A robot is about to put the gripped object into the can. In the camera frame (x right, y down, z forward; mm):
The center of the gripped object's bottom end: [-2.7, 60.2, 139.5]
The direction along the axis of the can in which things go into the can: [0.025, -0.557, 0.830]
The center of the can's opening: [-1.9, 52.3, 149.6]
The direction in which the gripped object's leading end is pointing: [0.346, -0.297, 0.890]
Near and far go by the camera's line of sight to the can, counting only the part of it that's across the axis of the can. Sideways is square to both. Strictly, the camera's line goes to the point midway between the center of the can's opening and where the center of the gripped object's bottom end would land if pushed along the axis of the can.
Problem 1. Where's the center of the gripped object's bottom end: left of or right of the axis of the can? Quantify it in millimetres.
0 mm
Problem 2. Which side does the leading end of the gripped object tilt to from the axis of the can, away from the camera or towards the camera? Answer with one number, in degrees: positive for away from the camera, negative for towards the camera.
15
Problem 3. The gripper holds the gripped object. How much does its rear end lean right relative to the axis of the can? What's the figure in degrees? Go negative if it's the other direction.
-19
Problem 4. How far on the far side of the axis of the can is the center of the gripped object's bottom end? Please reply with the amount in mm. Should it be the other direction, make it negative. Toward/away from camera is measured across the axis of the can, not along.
1
